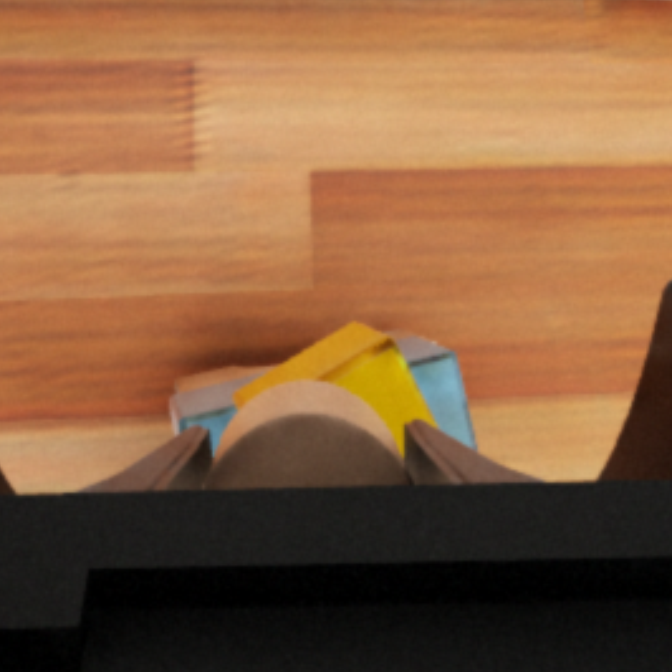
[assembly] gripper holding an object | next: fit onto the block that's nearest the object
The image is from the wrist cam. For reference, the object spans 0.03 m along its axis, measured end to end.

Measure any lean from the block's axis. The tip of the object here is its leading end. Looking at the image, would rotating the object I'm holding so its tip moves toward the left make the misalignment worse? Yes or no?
No
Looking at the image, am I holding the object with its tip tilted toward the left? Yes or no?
No
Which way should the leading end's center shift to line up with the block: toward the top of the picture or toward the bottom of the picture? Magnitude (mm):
2.5 mm down
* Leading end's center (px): (307, 486)
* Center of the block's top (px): (361, 456)
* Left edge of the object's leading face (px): (210, 485)
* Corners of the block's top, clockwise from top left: (250, 421), (393, 334), (472, 490), (327, 587)
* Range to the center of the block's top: 21.1 cm
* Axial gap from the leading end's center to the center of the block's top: 29.1 mm
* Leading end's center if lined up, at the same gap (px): (409, 500)
